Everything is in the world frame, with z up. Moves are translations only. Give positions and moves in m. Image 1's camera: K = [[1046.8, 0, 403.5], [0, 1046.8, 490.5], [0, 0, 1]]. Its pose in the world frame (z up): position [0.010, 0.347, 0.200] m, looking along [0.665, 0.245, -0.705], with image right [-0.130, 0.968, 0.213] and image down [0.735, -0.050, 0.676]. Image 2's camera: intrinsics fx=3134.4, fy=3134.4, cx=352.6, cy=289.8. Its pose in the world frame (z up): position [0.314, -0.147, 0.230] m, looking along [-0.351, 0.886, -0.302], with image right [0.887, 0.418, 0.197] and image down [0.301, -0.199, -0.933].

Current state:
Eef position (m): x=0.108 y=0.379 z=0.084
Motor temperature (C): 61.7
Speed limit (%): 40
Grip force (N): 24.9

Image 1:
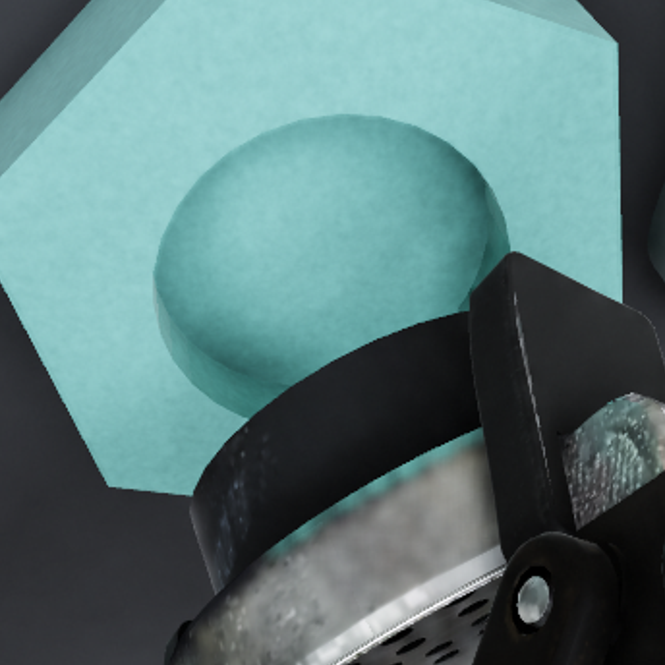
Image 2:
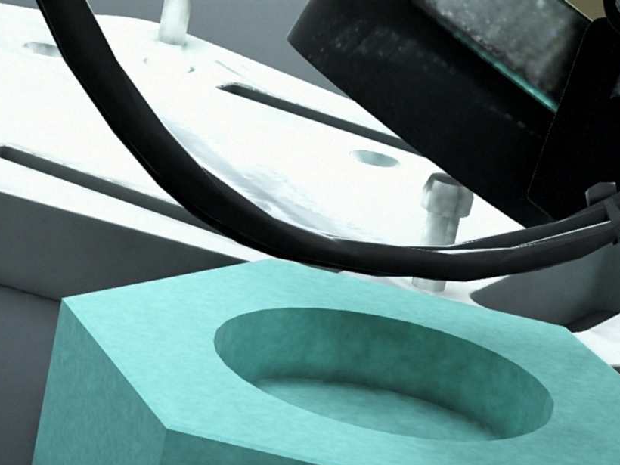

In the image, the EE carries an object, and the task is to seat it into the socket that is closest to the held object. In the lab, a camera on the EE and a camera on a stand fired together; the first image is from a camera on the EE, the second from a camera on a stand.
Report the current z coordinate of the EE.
0.084
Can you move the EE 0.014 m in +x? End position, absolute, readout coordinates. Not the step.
x=0.122 y=0.379 z=0.084
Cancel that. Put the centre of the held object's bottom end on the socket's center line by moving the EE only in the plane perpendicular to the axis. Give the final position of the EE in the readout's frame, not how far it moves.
x=0.111 y=0.380 z=0.084
